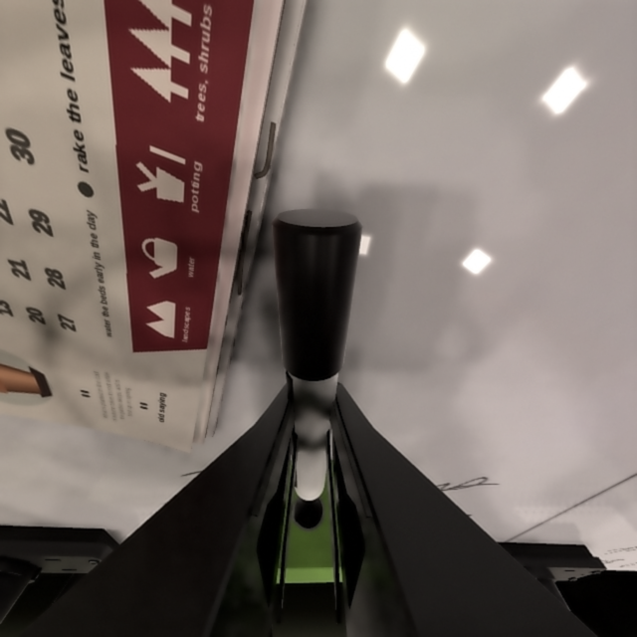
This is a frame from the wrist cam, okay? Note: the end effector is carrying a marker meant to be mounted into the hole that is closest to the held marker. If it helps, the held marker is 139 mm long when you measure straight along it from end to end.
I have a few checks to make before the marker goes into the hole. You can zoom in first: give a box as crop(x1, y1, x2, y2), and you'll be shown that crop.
crop(220, 380, 360, 520)
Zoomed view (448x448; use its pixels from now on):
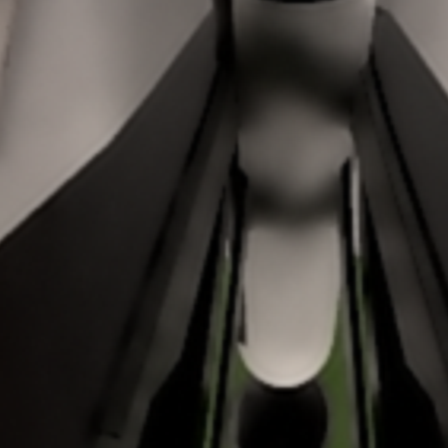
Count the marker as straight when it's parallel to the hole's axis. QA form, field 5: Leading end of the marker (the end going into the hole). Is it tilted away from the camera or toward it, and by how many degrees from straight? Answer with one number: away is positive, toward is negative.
1.9°
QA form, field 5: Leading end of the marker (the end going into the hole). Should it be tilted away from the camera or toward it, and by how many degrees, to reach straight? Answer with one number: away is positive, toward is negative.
-1.9°
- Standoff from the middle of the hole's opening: 31.7 mm
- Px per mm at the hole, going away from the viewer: 6.4
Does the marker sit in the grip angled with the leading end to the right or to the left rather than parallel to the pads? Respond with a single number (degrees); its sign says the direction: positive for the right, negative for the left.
-0.3
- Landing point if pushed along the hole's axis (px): [282, 403]
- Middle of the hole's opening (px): [281, 418]
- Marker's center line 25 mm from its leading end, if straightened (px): [288, 259]
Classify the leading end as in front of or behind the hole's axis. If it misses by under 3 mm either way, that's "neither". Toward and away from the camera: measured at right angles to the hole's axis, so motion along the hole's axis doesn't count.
neither
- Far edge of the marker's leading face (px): [287, 278]
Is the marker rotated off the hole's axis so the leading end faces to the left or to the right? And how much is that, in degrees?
0.3° right
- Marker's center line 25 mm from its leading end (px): [287, 264]
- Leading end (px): [285, 331]
